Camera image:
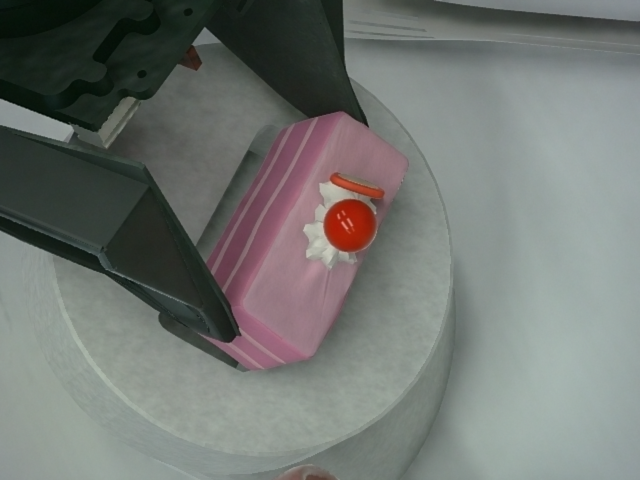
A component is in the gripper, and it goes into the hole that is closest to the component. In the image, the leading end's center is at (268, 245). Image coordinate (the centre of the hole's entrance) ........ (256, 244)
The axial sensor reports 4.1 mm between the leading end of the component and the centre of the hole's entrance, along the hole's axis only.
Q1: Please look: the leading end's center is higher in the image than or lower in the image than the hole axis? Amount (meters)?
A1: 0.0012 m lower
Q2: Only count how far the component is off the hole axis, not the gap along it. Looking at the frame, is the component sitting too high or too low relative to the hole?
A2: Too low
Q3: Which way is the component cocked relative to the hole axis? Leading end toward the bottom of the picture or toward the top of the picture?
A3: up
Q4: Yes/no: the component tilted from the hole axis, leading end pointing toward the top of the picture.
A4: yes
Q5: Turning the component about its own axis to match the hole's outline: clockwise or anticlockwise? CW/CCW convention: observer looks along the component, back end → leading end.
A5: anticlockwise
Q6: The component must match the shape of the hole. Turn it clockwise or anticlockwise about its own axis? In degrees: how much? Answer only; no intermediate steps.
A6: 1.9° anticlockwise
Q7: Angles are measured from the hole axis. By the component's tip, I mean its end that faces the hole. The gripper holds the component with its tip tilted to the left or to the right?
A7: The tip is tilted to the left.
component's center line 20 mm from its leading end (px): (303, 233)
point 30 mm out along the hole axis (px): (290, 217)
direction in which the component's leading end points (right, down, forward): [-0.50, 0.17, 0.85]
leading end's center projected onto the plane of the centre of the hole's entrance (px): (263, 249)
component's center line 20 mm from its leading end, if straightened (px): (291, 228)
